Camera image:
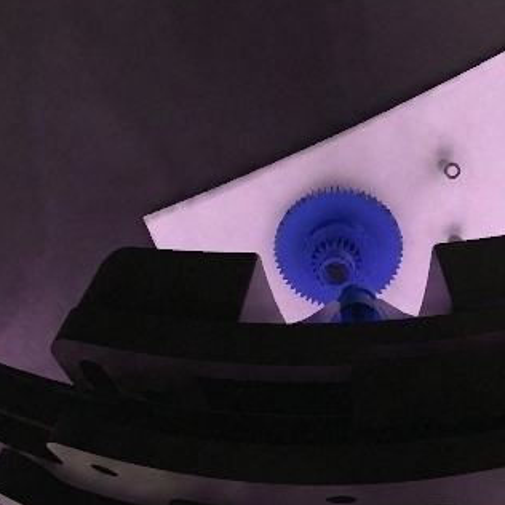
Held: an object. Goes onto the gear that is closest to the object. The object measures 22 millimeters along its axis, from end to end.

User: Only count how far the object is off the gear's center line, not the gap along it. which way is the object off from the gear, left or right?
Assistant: right

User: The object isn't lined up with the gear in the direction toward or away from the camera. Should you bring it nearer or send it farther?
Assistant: Nearer

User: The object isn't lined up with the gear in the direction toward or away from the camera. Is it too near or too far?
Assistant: Too far
